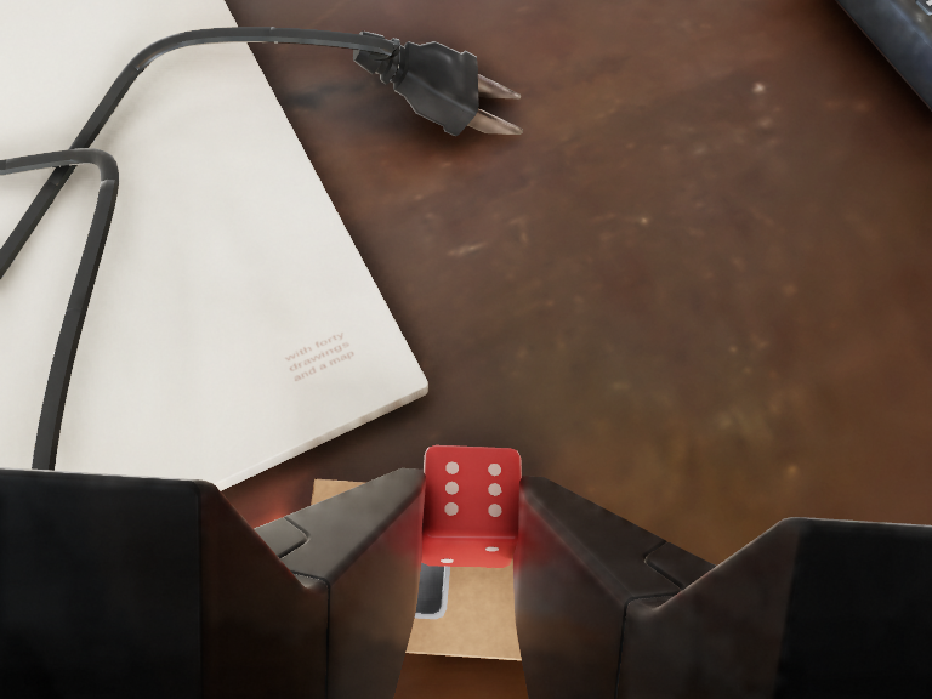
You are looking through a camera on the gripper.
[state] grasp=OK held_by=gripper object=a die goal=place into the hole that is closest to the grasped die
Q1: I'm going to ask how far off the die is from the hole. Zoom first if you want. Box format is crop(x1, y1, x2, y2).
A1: crop(250, 360, 570, 680)
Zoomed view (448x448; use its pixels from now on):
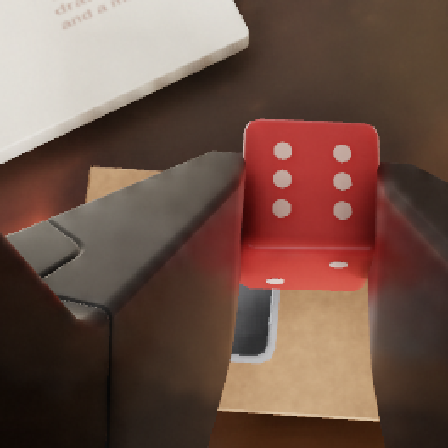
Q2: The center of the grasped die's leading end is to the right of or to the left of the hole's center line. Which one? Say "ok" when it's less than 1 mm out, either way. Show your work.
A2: Leading end at [302, 229], hole at [210, 286]
Gap along the axis ≈ 24.8 mm
Pushed straight in, it lands at [290, 258]
Its miss has a component of 79.1 px to the right
Scale that way ≈ 7.52 px/mm
Offset = 79.1 / 7.52 = 10.5 mm
Answer: Right
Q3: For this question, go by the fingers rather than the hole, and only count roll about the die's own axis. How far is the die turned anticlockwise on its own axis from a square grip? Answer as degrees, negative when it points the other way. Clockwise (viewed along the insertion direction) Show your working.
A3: Across its leading end, its midline runs from [238, 227] to [364, 231]
Square in the fingers, that would run from [239, 224] to [364, 234]
So it's rolled about 2° anticlockwise
Answer: 2
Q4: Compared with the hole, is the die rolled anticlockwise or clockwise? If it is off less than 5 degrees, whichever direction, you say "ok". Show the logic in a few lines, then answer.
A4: Across its leading end, its midline runs from [238, 227] to [364, 231]
Matched to the hole, that would run from [239, 224] to [364, 234]
So it's rolled about 2° anticlockwise
Answer: ok
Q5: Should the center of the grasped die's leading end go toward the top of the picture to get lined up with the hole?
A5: No
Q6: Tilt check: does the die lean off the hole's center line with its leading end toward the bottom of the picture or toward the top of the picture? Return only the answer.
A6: Down
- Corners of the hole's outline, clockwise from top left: [155, 217], [278, 226], [268, 357], [139, 348]
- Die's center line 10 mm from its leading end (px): [309, 195]
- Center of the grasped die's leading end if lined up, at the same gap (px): [206, 262]
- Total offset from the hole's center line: 11.1 mm
